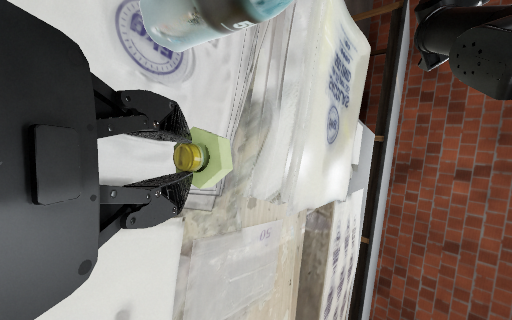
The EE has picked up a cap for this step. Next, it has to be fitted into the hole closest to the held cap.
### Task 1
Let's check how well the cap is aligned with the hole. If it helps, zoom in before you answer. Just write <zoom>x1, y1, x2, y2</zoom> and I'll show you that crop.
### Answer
<zoom>140, 110, 240, 210</zoom>
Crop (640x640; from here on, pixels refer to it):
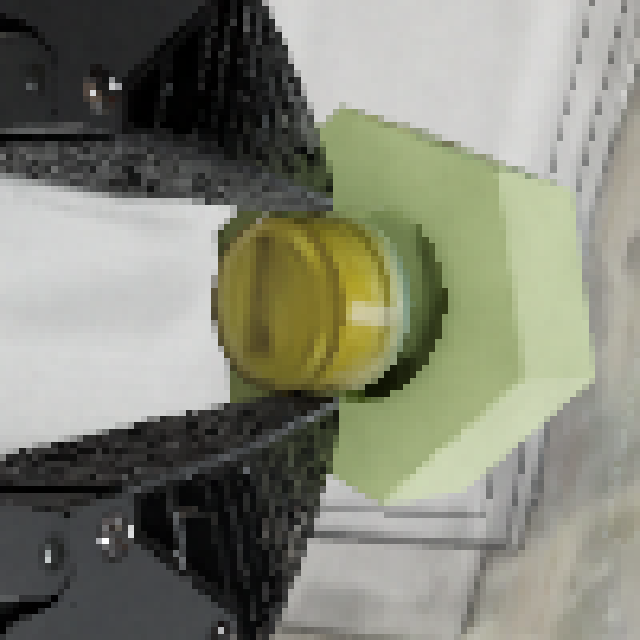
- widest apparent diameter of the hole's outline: 201 px
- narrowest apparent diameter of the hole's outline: 166 px

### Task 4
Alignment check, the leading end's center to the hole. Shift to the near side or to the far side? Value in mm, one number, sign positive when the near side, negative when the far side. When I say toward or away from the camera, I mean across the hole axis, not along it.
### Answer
1.6
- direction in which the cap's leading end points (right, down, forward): [0.42, -0.03, 0.91]
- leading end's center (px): (339, 303)

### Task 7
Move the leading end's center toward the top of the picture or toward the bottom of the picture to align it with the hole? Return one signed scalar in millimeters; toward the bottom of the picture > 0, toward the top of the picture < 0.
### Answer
-0.4
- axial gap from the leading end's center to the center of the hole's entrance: 2.9 mm
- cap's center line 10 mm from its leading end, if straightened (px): (297, 300)
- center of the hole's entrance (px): (360, 302)
